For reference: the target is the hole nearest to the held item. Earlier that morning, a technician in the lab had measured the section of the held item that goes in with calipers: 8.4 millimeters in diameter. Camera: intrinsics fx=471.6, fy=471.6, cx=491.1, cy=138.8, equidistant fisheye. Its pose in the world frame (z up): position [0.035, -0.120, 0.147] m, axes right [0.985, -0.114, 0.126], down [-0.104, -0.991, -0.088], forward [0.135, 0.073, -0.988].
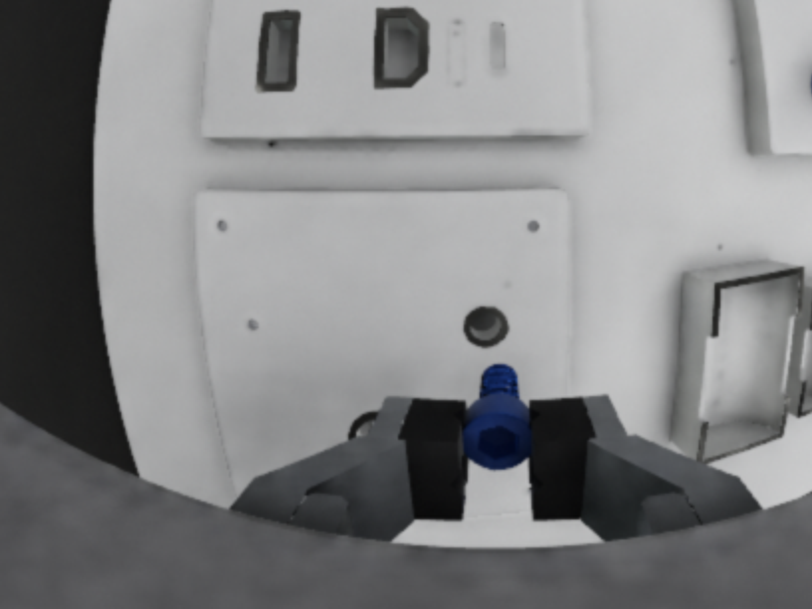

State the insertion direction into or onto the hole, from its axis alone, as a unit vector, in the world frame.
[0.00, 0.00, -1.00]

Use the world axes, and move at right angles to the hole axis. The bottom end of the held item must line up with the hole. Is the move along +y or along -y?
+y

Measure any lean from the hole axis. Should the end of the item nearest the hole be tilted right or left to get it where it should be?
left

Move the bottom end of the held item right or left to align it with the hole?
right

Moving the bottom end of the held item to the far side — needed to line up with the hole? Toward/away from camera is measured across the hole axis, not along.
no

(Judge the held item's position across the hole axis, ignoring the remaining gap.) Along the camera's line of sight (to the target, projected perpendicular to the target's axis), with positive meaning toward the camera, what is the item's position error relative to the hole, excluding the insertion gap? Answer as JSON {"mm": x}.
{"mm": -4}

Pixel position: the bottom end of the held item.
(499, 378)

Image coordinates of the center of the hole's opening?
(485, 327)

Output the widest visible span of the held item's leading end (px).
36

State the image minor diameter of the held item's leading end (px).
32

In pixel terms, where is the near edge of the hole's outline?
(480, 313)

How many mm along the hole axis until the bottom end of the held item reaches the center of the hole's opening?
28 mm

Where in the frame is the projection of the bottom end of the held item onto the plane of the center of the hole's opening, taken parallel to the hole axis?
(485, 339)

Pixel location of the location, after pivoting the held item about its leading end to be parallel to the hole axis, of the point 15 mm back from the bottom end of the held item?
(510, 407)
